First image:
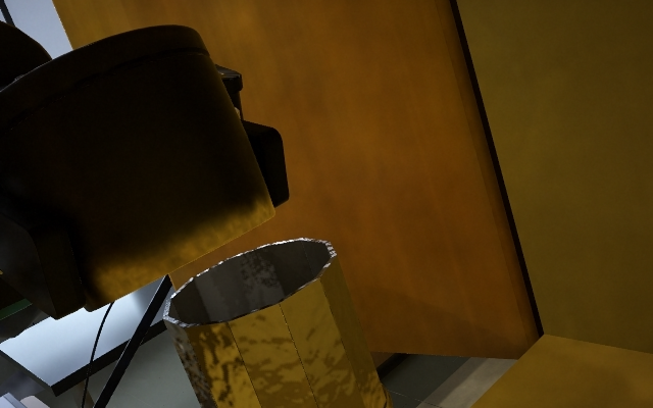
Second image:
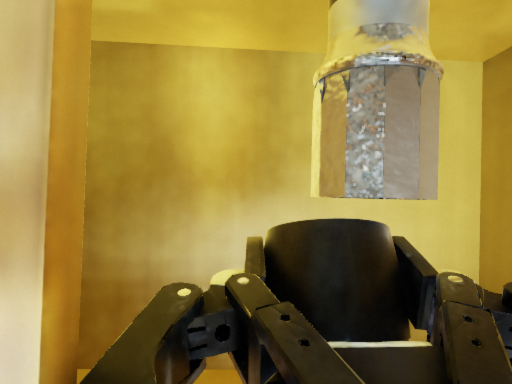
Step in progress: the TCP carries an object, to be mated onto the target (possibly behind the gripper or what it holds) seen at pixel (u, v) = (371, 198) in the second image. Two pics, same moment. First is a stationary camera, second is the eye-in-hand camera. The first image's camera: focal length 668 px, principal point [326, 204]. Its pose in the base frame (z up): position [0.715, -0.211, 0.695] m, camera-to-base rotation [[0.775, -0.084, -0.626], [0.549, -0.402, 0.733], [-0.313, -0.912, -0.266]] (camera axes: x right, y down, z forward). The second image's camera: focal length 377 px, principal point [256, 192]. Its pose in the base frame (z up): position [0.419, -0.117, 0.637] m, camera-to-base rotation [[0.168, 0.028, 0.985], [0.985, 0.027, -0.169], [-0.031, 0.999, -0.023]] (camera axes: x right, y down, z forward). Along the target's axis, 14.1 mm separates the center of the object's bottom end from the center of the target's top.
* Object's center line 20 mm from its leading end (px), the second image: [328, 278]
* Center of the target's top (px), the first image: [249, 278]
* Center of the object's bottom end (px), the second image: [326, 230]
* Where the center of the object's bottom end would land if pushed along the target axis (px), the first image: [206, 312]
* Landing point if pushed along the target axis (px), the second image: [327, 197]
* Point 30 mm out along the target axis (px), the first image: [210, 177]
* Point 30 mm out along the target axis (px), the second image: [369, 270]
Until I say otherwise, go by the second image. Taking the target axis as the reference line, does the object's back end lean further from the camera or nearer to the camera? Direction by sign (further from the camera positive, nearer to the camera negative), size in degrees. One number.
-14
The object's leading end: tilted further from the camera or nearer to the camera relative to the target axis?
Further
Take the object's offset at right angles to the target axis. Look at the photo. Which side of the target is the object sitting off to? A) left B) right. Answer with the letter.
A
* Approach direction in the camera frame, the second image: [0.03, -1.00, 0.02]
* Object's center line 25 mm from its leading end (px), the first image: [139, 173]
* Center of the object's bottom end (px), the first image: [185, 263]
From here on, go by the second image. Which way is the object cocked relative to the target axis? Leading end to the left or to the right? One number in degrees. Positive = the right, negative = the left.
-6
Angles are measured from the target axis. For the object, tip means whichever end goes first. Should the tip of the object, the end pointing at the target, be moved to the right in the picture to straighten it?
Yes
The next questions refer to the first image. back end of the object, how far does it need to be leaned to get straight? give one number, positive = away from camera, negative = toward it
-14°
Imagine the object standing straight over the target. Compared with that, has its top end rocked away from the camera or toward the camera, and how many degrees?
Away from the camera, 14 degrees.
